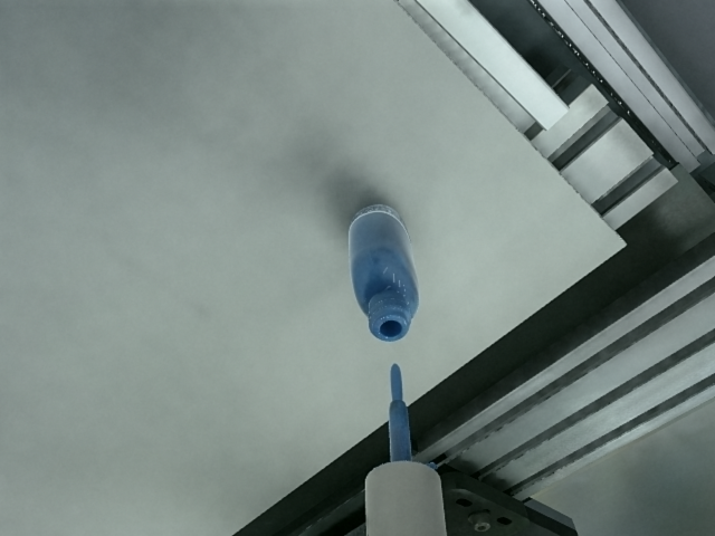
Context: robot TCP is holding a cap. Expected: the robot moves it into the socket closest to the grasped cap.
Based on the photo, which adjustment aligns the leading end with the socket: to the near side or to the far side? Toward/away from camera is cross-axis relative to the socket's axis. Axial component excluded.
near side

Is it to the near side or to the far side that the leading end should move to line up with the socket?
near side

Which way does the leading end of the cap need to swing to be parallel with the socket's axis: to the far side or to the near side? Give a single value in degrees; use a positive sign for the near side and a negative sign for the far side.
-1

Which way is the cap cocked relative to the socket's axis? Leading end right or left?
right

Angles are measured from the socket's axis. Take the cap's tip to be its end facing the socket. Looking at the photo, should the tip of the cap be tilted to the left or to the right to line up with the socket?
To the left.

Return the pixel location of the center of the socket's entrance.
[390, 328]

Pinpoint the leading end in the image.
[395, 365]

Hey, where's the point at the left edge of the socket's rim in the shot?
[380, 330]

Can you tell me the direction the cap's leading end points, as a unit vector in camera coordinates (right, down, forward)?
[0.01, -0.60, 0.80]

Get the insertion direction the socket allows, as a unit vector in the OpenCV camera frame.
[-0.03, -0.58, 0.81]

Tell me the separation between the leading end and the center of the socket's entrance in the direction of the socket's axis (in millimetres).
10.2 mm

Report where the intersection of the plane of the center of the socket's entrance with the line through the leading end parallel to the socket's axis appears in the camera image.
[391, 339]

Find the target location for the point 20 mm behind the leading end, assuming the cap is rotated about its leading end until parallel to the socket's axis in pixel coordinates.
[402, 425]

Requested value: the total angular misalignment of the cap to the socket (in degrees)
2 deg
